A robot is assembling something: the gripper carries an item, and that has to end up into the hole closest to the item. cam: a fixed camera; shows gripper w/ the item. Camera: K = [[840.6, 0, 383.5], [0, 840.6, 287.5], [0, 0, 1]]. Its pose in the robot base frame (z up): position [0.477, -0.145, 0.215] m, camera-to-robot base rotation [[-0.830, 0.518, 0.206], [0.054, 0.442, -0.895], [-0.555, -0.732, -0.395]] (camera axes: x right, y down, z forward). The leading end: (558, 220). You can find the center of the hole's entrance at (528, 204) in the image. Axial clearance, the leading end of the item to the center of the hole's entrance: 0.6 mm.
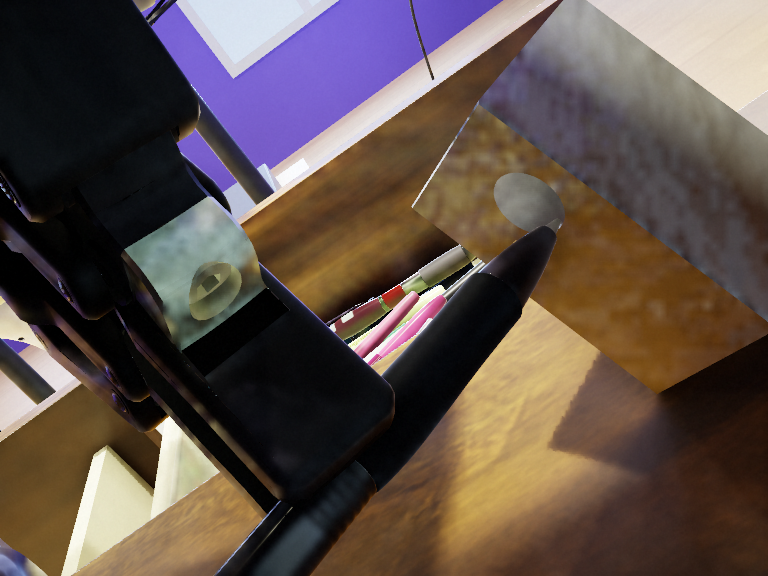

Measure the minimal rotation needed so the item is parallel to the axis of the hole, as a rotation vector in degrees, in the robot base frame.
[-2, 2, 3]

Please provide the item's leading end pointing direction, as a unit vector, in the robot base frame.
[-0.73, -0.68, -0.06]

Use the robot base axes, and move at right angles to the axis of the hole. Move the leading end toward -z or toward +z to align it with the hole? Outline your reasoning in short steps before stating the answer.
Move to the right ≈ -6.2 mm, along [-0.41, 0.39, -0.83]
Move further from the camera ≈ 1.6 mm, along [0.60, -0.57, -0.56]
z: -6.2 × -0.83 + 1.6 × -0.56 = 4.2 mm
So: +z

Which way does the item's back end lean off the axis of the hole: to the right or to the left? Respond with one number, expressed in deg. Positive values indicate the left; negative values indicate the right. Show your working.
Leading end at (558, 220)
50 mm back along its center line: (394, 416)
If it were straight, that would be at (416, 430)
The difference has a component of 25.8 px to the left
At about 6.62 px/mm, that's 25.8 / 6.62 = 3.9 mm
Its back end leans asin(3.9 / 50) = 4° that way, so its leading end points to the right
So: 4
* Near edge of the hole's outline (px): (543, 181)
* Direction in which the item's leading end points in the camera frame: [0.60, -0.64, 0.48]
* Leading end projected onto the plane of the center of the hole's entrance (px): (560, 218)
